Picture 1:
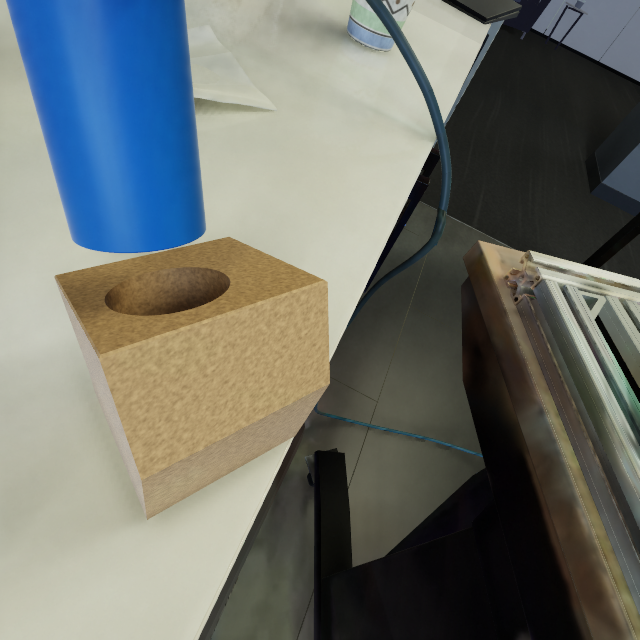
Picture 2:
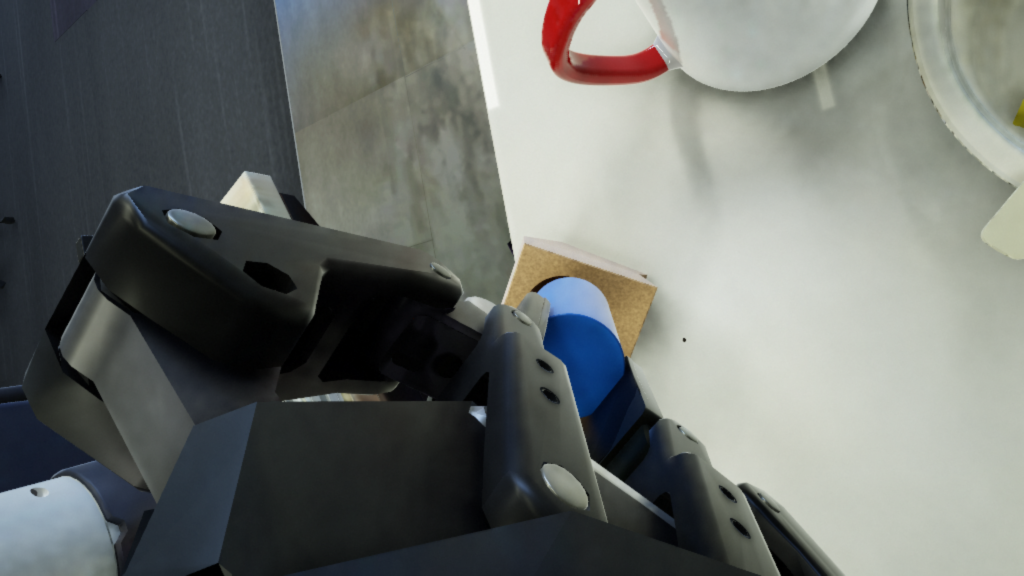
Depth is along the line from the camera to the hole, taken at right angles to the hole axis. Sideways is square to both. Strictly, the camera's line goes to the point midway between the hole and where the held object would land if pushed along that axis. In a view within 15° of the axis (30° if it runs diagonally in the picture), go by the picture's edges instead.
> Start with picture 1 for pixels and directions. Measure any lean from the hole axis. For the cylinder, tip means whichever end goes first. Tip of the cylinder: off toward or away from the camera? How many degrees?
Away, 4°
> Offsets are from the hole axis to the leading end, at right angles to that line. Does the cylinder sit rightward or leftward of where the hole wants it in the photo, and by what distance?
Leftward, 3.3 mm
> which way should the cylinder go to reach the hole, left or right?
right
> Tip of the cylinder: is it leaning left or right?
Left.
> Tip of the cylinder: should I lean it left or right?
Right.
